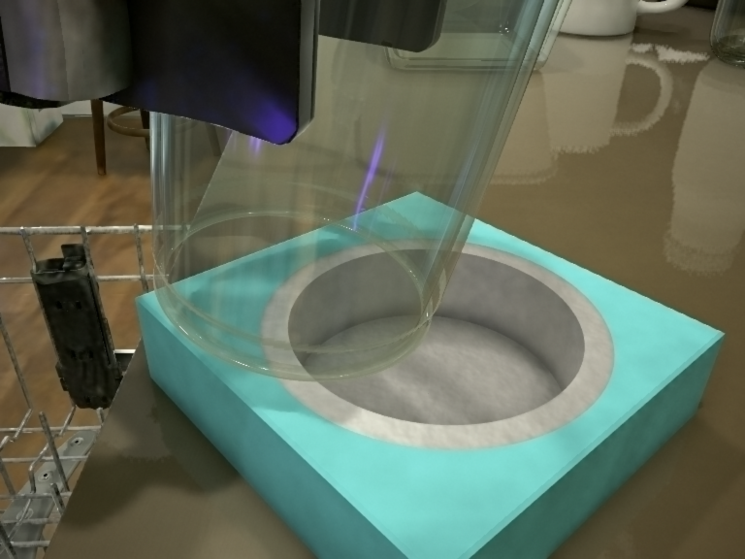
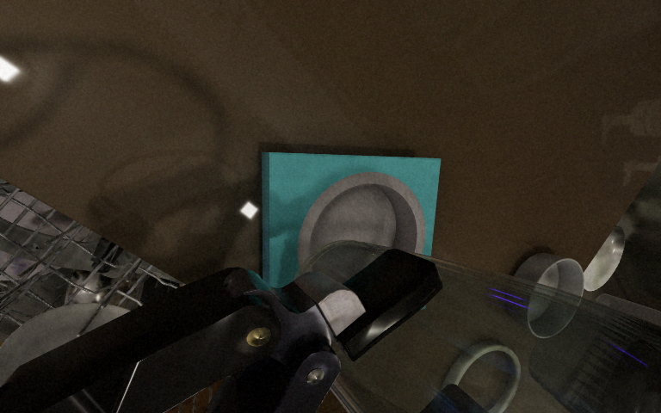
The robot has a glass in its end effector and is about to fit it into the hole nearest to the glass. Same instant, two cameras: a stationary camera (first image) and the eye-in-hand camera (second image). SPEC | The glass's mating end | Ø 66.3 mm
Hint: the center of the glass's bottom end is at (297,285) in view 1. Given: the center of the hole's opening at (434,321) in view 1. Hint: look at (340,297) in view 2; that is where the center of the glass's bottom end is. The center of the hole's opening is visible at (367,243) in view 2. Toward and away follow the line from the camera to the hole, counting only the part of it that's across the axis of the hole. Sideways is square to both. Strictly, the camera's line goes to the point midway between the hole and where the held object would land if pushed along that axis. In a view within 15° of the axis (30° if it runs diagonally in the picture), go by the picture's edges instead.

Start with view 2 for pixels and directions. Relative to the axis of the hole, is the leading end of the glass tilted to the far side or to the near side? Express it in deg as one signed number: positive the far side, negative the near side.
-3
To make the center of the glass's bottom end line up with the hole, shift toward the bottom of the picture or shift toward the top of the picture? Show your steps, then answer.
Leading end at (340,297), hole at (367,243)
Gap along the axis ≈ 10.6 mm
Pushed straight in, it lands at (332,289)
Its miss has a component of 56.6 px toward the bottom of the picture
Scale that way ≈ 1.72 px/mm
Offset = 56.6 / 1.72 = 32.9 mm
So: up
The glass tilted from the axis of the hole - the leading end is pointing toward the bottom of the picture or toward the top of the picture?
down
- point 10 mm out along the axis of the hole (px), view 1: (437,286)
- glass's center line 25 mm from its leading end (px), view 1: (315,192)
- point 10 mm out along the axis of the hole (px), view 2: (375,249)
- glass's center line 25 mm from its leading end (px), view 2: (369,315)
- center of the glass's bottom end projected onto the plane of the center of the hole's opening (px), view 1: (299,322)
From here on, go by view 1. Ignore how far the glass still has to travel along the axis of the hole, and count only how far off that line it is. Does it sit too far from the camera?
No.
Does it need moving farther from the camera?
Yes.
